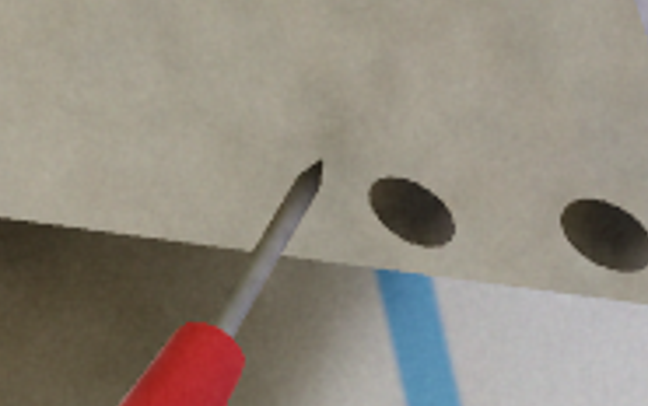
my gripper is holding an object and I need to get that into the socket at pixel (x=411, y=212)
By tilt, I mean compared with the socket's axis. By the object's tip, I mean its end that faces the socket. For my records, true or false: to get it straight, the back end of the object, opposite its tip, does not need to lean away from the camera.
False

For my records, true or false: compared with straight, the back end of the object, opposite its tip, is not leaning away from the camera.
True

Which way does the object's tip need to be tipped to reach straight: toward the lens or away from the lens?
Toward the lens, by 8°.

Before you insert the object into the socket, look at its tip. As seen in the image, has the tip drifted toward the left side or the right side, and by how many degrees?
The left side, 3 degrees

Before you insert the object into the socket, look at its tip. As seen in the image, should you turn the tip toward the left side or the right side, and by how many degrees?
The right side, 3 degrees

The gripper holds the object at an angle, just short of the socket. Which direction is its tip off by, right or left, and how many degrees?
Left, 3 degrees

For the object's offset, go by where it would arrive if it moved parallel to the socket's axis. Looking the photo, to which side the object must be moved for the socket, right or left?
Right
